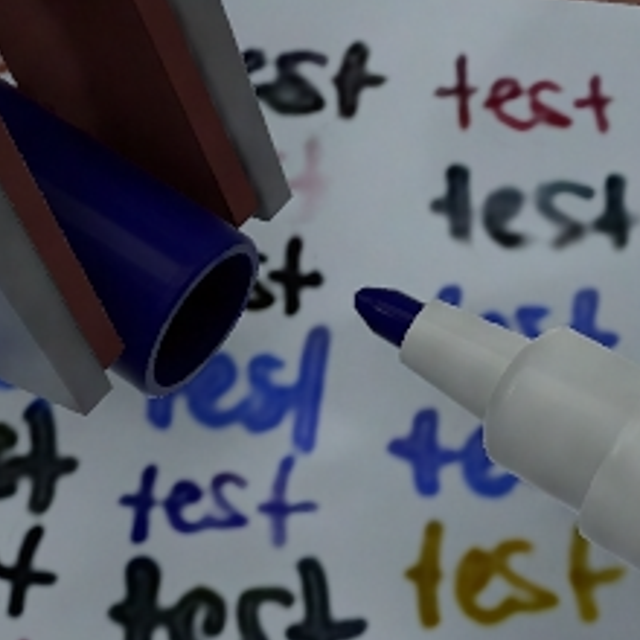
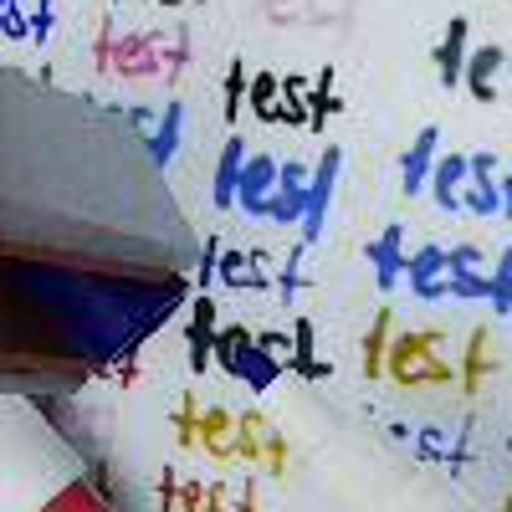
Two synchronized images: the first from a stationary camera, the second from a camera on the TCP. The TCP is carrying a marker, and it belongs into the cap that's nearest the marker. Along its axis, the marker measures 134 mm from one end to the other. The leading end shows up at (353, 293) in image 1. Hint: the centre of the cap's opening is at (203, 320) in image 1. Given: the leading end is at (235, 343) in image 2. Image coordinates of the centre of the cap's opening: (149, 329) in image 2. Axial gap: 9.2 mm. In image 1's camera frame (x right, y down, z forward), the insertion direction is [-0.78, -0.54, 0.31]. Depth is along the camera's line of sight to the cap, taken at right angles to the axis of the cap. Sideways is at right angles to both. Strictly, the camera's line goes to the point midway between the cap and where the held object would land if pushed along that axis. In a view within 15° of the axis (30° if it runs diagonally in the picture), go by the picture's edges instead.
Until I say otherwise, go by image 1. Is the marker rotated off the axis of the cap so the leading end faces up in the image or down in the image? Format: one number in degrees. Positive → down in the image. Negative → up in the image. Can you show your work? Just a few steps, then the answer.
Leading end at (353, 293)
20 mm back along its center line: (554, 408)
If it were straight, that would be at (548, 420)
The difference has a component of 13.1 px up in the image
At about 12.21 px/mm, that's 13.1 / 12.21 = 1.1 mm
Its rear end leans asin(1.1 / 20) = 3° that way, so its leading end points down in the image
Answer: 3
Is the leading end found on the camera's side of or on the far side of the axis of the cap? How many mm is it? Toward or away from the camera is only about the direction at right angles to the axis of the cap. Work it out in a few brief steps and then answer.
Image 1: leading end at (353, 293), cap at (203, 320)
Image 2: leading end at (235, 343), cap at (149, 329)
Let g be the gap along the axis, d the offset away from image 1's camera, and s the offset downward in image 1
s ≈ -9.1 mm
In image 1 it looks 9.2 mm out along the axis: 0.94 g + 0.34 d + 0.01 s = 9.2
In image 2 it looks 6.8 mm across the axis (right is positive): 0.83 d - 0.55 s = 6.8
Solving: g = 9.1 mm, d = 2.2 mm
Answer: far side, 2.2 mm
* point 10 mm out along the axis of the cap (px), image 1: (296, 383)
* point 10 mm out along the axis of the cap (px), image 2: (201, 387)
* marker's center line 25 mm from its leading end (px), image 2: (374, 490)
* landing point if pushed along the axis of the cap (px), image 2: (185, 288)
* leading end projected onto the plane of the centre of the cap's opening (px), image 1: (268, 237)
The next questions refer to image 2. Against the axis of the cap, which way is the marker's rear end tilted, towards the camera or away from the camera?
towards
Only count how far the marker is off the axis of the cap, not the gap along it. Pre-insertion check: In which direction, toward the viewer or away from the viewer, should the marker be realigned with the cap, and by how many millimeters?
Away from the viewer, 6.2 mm
